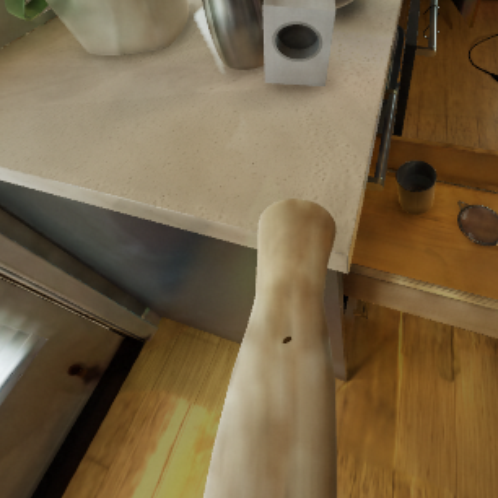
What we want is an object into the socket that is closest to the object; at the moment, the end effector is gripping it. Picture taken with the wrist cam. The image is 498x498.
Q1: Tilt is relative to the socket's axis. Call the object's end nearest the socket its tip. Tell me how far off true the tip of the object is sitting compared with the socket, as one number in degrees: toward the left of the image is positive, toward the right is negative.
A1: -3°
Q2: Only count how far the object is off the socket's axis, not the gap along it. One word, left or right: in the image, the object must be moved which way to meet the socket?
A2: left
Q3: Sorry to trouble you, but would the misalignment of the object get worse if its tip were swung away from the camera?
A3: Yes
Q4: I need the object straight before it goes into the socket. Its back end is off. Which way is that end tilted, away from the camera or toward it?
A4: Toward the camera.
